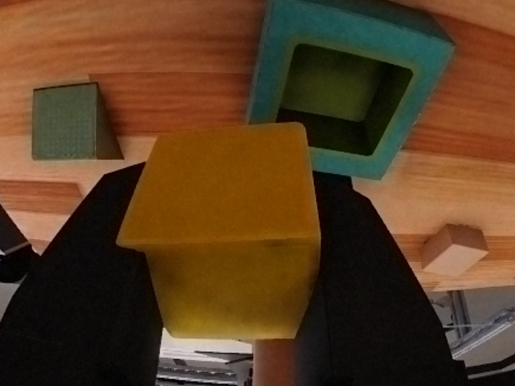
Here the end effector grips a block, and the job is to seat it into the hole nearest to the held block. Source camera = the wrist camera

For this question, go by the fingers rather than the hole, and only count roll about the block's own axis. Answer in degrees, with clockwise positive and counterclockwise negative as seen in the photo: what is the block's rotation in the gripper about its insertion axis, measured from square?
-11°
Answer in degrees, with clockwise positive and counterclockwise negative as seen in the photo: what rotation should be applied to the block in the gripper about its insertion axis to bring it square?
+11°
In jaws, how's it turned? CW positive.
-11°
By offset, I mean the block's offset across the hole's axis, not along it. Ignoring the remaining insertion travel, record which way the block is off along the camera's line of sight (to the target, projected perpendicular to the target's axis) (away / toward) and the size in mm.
Toward, 5 mm
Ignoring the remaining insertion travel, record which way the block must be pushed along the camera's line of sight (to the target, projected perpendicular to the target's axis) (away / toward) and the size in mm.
Away, 5 mm
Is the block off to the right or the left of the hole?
It's off to the left.
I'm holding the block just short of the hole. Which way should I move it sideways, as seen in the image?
Right.
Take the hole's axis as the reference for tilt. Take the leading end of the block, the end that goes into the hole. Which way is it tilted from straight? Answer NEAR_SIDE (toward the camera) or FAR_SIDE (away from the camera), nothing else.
FAR_SIDE
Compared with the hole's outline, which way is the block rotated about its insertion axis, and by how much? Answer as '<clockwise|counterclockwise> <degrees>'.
counterclockwise 16
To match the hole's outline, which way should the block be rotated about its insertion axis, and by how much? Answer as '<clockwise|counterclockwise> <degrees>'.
clockwise 16
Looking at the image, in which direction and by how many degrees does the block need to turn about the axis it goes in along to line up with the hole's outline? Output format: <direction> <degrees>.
clockwise 16
